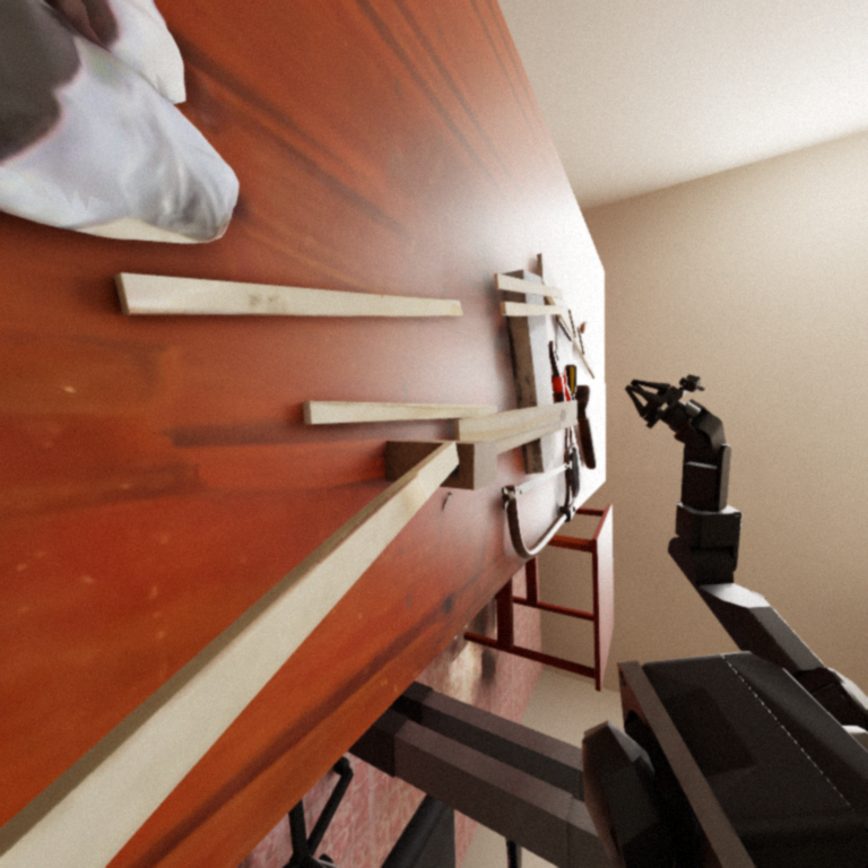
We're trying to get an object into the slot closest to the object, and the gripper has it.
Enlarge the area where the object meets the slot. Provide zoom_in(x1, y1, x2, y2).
zoom_in(380, 390, 500, 510)
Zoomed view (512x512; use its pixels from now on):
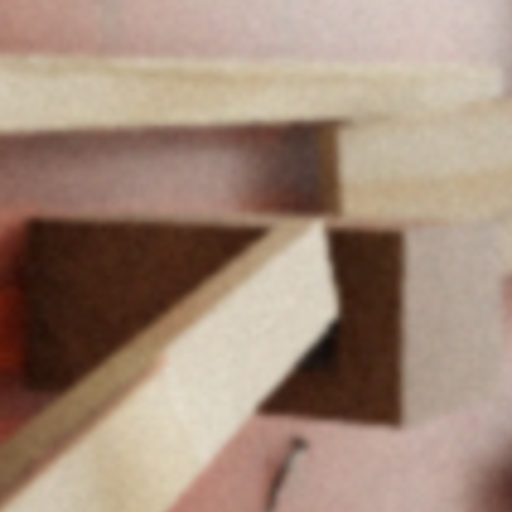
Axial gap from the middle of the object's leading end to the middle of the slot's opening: 15.0 mm
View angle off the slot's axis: 28.4 degrees
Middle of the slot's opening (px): (315, 319)
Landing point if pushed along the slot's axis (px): (356, 260)
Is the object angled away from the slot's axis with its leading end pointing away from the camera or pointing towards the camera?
Away
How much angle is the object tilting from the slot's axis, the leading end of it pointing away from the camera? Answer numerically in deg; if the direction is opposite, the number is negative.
5.6
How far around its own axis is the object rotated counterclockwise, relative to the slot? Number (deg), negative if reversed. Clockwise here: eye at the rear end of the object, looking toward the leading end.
3.6
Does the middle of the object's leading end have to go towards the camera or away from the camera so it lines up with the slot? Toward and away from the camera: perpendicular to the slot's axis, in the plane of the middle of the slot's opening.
Away
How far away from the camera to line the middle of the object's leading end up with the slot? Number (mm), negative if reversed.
9.3
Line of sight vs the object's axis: 27.1 degrees
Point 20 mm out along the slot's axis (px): (254, 330)
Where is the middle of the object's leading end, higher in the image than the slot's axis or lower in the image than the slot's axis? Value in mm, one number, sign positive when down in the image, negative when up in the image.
-8.5
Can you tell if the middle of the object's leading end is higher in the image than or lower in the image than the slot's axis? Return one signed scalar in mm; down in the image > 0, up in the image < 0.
-8.5
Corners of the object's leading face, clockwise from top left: (285, 216), (324, 214), (340, 314), (302, 316)
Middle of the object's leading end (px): (313, 266)
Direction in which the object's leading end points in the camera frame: [0.37, -0.28, 0.89]
